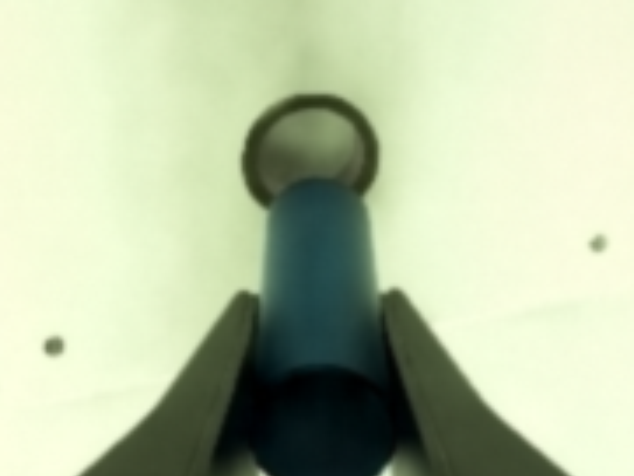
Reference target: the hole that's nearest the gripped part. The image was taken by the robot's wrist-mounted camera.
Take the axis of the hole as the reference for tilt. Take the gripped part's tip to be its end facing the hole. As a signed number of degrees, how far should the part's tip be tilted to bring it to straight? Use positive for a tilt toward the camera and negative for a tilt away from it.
+4°
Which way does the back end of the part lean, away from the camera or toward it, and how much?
Toward the camera, 4 degrees.
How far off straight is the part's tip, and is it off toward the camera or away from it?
4°, away from the camera
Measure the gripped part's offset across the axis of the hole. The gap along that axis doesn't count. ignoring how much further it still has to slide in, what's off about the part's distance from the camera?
it's too far
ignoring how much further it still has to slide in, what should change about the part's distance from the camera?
make it closer
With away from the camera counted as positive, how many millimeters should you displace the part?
-7.5 mm
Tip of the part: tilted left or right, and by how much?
Right by 8°
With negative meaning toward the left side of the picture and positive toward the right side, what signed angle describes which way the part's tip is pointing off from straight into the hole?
+8°
